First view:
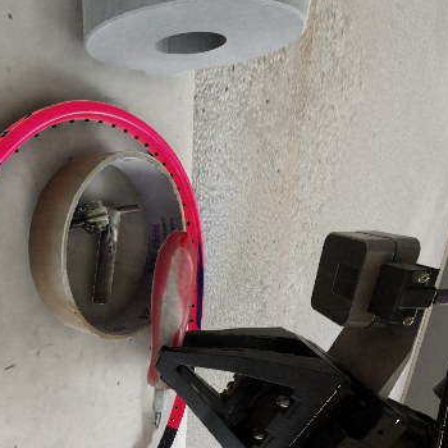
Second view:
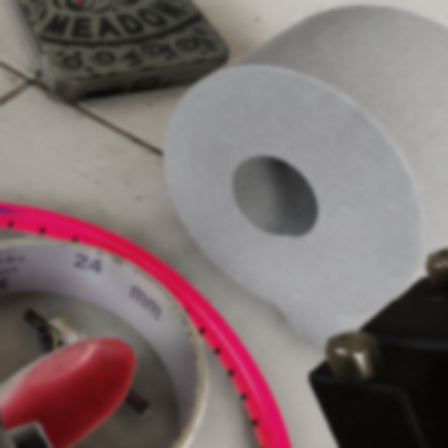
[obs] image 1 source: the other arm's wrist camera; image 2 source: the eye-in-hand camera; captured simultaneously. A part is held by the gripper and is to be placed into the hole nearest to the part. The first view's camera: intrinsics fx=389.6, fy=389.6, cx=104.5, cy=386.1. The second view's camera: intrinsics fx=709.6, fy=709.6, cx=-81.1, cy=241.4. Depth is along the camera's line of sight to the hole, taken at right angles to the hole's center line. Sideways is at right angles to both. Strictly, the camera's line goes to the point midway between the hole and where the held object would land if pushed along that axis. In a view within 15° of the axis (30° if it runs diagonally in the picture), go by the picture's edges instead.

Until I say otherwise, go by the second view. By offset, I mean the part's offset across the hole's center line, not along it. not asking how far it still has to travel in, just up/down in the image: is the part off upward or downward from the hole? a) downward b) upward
a
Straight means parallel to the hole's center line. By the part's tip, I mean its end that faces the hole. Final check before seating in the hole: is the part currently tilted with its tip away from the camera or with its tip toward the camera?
It is tilted with its tip 3° toward the camera.
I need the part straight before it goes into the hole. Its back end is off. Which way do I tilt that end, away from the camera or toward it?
Toward the camera.
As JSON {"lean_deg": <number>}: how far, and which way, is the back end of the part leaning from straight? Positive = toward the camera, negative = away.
{"lean_deg": -3}
